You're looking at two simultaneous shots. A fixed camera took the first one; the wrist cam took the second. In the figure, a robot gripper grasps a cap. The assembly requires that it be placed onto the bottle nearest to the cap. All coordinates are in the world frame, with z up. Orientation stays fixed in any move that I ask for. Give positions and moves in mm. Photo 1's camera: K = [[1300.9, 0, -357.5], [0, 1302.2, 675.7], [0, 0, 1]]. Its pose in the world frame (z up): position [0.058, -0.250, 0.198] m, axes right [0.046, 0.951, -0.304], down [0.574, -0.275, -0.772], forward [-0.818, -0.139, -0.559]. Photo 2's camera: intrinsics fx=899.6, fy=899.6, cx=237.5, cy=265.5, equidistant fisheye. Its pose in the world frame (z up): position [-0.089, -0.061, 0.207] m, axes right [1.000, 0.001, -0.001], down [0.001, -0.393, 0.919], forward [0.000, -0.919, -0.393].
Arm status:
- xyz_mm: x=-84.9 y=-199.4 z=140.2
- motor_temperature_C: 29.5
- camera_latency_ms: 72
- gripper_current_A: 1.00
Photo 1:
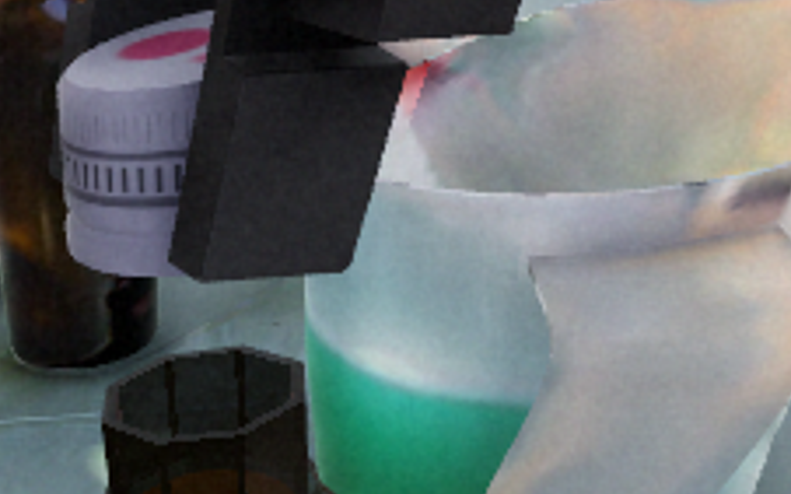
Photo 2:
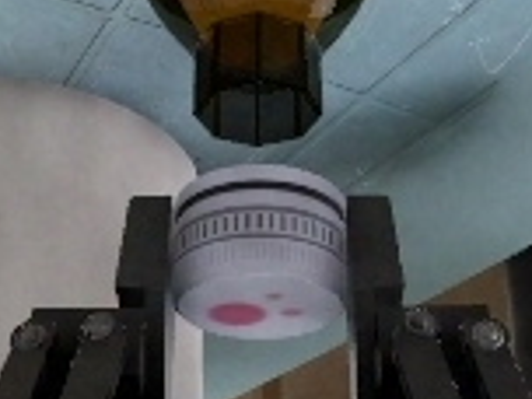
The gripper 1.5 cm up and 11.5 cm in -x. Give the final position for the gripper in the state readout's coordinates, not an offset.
x=-199.9 y=-199.4 z=155.2
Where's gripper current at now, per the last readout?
1.00 A
